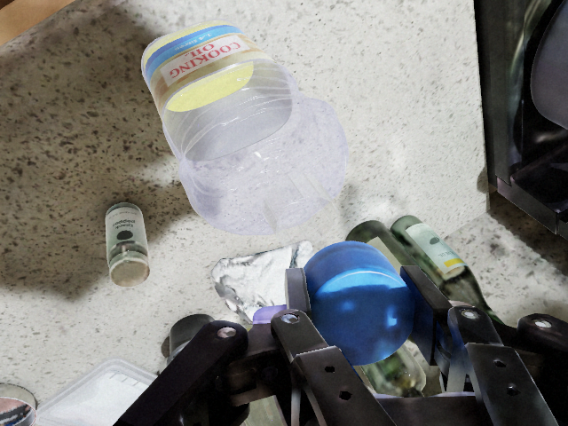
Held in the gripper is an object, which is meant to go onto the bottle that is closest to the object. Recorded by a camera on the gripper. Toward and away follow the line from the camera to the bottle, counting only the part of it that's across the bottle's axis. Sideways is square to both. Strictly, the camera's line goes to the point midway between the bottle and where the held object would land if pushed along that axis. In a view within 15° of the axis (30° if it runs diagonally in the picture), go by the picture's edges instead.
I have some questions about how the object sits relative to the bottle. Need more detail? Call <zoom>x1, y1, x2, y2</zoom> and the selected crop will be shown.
<zoom>200, 140, 440, 380</zoom>
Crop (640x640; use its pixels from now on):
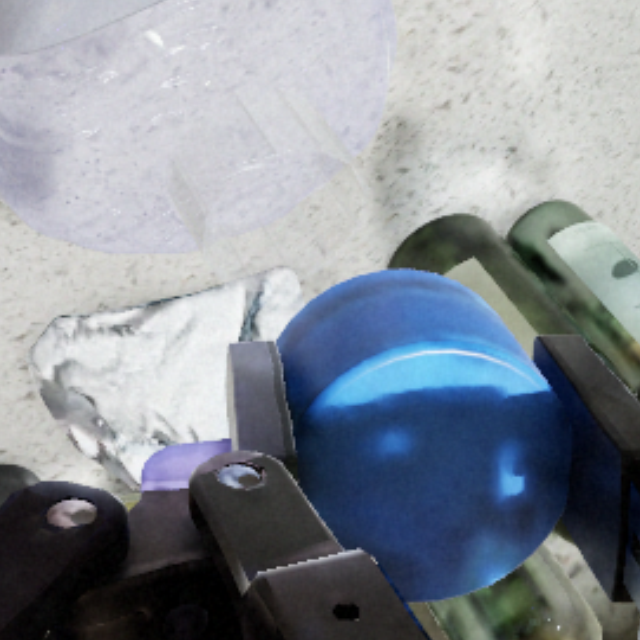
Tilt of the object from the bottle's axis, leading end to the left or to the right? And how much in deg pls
right, 5°
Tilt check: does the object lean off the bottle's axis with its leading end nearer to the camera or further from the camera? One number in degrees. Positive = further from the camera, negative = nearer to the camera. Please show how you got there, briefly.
If it were straight, the object would be seen about 56° from end-on
It's seen about 32° from end-on
Its back end leans 56 - 32 = 24° nearer to the camera, so its leading end points further from the camera
Answer: 24
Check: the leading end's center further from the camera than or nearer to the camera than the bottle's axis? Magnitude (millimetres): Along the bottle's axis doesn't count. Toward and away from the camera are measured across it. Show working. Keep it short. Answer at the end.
Leading end at (388,386), bottle at (287,222)
Gap along the axis ≈ 48.0 mm
Pushed straight on, it lands at (272,208)
Its miss has a component of 19.9 px nearer to the camera
Scale that way ≈ 3.57 px/mm
Offset = 19.9 / 3.57 = 5.6 mm
Answer: nearer, 5.6 mm
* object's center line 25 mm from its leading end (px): (427,475)
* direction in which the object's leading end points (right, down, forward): [-0.07, -0.33, 0.94]
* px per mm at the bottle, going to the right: 5.1
